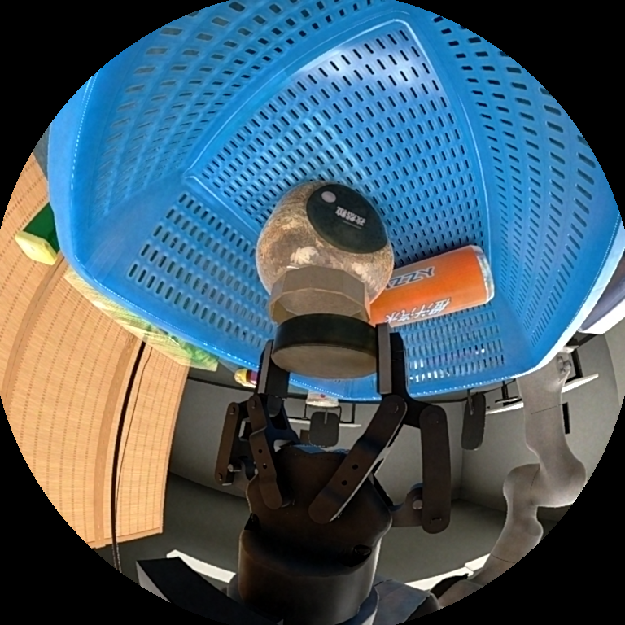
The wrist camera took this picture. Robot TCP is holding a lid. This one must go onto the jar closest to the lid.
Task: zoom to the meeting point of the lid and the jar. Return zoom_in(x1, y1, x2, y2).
zoom_in(230, 240, 440, 450)
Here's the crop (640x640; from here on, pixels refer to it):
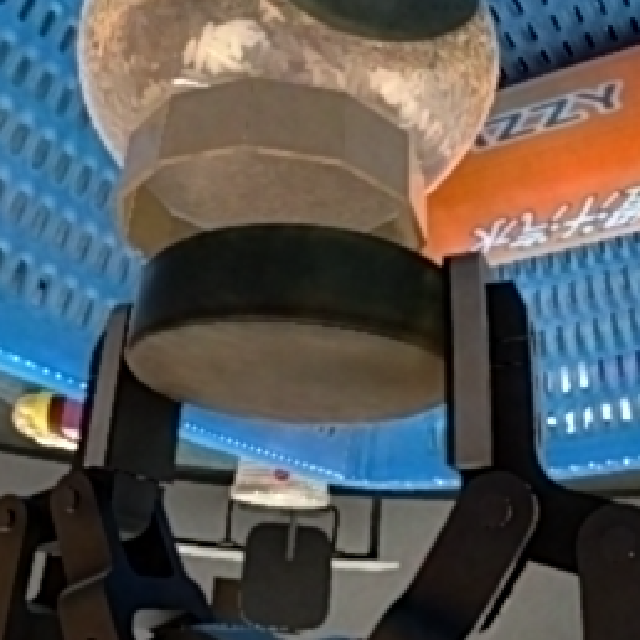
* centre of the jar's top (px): (267, 240)
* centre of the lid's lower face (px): (300, 303)
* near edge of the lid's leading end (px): (312, 219)
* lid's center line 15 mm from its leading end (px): (294, 373)
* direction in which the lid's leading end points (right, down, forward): [0.10, -0.85, 0.51]
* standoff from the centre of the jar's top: 5.9 mm
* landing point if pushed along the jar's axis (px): (302, 277)
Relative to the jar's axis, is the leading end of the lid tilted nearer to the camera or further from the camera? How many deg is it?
further, 0.8°
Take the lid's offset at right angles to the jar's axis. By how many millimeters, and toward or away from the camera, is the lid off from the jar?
14.7 mm away from the camera.
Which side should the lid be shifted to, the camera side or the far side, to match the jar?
The camera side, 14.7 mm.
